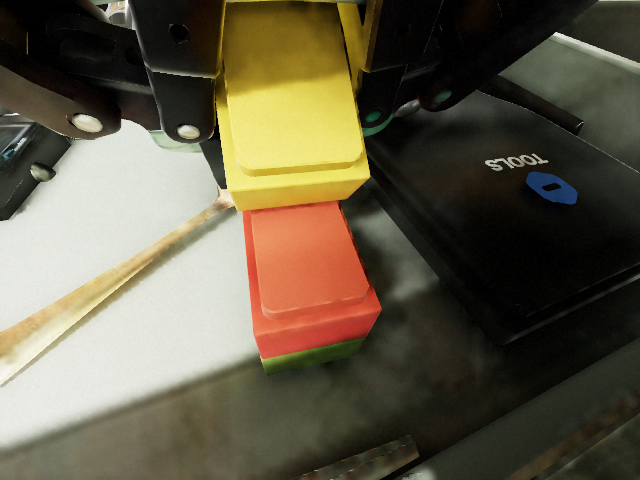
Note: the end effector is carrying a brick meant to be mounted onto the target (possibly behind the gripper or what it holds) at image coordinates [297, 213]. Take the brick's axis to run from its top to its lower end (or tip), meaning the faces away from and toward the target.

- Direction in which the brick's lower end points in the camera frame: [-0.20, 0.12, 0.97]
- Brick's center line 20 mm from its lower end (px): (282, 46)
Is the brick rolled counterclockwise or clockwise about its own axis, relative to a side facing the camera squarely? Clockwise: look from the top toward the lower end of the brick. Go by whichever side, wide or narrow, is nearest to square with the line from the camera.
Counterclockwise
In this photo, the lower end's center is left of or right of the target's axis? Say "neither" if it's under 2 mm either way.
Left
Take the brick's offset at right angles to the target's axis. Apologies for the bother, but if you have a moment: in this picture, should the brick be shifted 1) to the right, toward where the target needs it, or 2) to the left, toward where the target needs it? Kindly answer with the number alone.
1
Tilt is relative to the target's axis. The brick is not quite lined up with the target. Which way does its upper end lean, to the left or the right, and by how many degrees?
To the right, 5.2°
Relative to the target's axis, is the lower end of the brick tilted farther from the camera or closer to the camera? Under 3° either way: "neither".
Farther
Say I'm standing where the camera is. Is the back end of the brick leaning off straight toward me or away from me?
Toward
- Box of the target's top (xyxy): [242, 152, 375, 315]
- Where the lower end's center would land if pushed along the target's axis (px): (280, 158)
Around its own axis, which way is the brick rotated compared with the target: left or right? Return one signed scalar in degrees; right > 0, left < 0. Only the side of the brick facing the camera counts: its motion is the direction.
0.4
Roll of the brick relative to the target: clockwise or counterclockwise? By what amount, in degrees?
Counterclockwise, 0.4°
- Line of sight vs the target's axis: 44.0°
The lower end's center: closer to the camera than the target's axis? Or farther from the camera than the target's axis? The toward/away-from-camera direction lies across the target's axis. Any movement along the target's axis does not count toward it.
Farther
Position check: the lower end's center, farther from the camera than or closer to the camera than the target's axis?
Farther
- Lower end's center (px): (278, 100)
